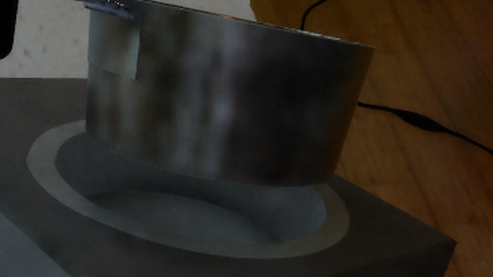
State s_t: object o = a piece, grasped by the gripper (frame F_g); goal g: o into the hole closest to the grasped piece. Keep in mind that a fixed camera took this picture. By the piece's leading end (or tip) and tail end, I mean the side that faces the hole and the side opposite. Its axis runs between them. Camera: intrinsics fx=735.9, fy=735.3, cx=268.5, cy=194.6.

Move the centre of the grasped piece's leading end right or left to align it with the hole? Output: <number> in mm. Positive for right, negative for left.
-2.2
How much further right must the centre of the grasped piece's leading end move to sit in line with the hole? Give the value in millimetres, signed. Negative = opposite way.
-2.2
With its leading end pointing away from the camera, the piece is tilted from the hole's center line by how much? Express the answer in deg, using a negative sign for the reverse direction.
-8
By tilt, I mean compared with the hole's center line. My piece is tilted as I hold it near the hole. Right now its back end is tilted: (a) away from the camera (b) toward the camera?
a
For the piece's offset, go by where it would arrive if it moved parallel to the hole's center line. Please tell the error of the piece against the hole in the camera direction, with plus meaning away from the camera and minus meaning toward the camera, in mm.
+2.8 mm
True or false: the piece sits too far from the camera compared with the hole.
True
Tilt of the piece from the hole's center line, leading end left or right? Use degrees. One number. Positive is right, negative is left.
3
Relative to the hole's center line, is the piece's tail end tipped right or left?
Left
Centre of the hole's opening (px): (194, 177)
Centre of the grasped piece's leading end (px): (211, 153)
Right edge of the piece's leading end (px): (332, 176)
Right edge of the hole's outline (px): (325, 208)
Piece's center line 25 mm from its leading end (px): (233, 31)
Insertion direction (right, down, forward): [-0.25, 0.90, 0.36]
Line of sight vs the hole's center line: 69°
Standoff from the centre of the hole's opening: 5.0 mm
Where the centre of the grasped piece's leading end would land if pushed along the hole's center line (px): (205, 175)
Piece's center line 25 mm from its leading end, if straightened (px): (239, 34)
